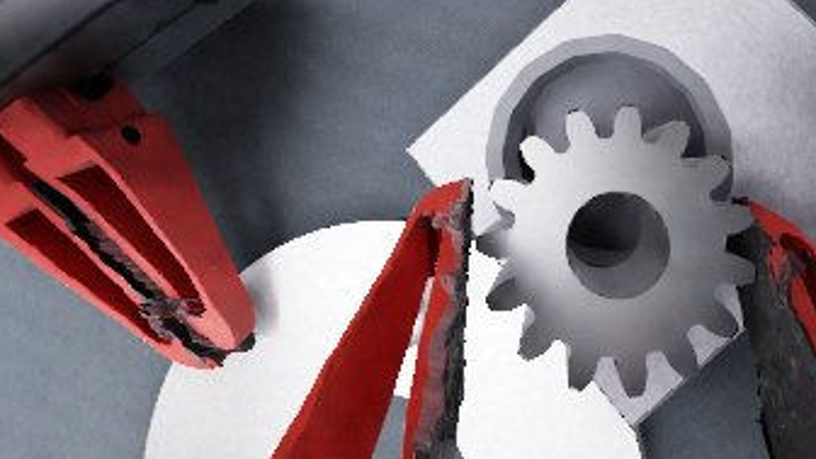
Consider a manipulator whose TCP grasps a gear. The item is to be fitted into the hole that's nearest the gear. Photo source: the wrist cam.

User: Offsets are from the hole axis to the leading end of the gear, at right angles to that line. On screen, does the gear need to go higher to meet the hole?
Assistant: Yes
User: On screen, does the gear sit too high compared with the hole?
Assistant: No
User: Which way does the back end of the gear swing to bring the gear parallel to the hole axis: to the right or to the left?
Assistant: Left
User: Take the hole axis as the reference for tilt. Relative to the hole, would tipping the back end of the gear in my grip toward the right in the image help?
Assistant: No
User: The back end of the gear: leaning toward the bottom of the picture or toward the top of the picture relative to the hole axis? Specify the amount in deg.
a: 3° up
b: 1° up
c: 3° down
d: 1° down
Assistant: a
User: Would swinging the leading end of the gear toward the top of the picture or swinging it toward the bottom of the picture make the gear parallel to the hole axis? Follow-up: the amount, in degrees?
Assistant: Up, 3°
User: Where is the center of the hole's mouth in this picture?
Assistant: [605, 156]
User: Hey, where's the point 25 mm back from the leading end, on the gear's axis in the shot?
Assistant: [617, 243]
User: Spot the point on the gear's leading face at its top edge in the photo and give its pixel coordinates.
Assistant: [600, 117]
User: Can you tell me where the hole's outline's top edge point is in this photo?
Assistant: [604, 51]
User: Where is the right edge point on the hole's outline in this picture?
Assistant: [715, 156]
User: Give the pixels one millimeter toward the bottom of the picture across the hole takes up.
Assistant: 4.8
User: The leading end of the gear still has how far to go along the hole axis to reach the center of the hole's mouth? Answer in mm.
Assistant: Hard to tell from nearly end-on: roughly 3 to 16 mm. A side view would help.
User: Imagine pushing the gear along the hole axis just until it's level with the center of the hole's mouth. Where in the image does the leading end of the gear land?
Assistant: [605, 221]
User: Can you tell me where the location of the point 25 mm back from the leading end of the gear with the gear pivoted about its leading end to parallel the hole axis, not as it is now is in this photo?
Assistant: [588, 252]
